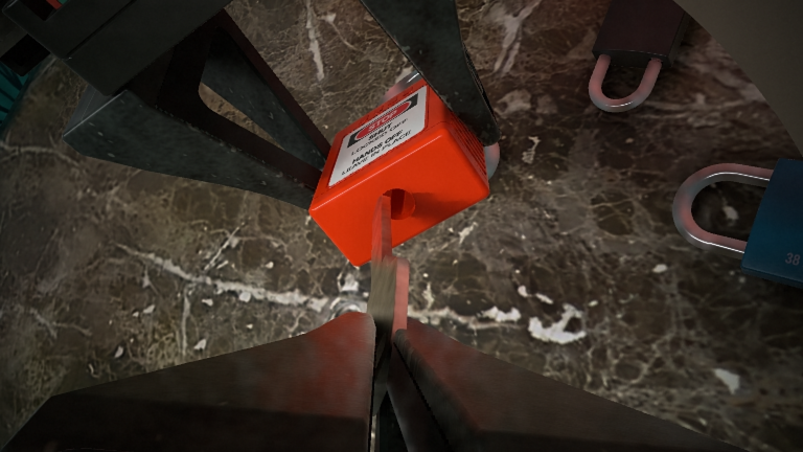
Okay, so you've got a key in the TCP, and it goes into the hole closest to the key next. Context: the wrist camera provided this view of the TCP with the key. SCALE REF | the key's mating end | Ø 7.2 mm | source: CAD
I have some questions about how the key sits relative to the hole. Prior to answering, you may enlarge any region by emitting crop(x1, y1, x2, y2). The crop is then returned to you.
crop(280, 150, 450, 320)
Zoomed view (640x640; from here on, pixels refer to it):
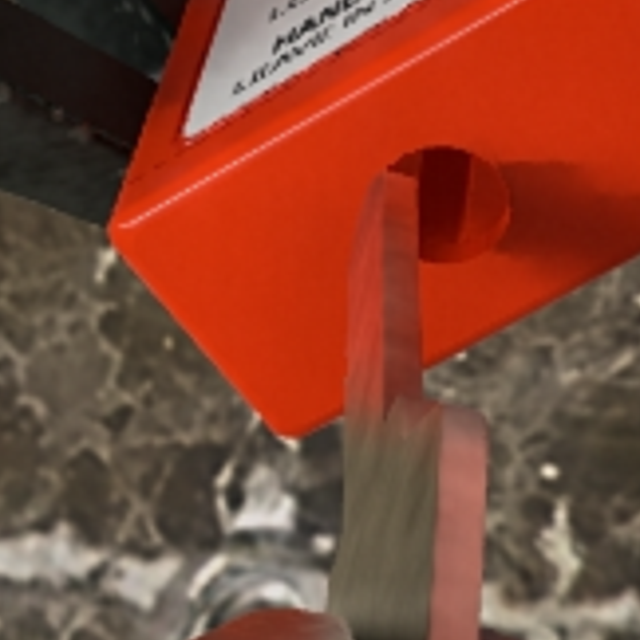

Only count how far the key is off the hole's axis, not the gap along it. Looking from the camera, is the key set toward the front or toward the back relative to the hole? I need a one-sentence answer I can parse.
It is set toward the front.

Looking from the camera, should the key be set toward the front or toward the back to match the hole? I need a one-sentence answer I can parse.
It should be set toward the back.

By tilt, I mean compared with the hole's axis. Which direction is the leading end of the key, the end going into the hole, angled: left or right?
left

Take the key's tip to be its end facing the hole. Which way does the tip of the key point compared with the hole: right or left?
Left

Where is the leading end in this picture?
(381, 201)

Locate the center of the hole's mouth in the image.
(442, 205)

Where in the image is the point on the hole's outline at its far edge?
(434, 263)

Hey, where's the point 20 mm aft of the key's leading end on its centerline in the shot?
(382, 386)

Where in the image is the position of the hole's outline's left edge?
(374, 196)

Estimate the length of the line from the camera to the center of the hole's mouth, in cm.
14.5 cm

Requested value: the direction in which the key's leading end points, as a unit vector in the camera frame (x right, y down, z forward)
[-0.03, -0.52, 0.86]

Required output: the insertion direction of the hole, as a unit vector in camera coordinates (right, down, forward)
[0.05, -0.52, 0.85]
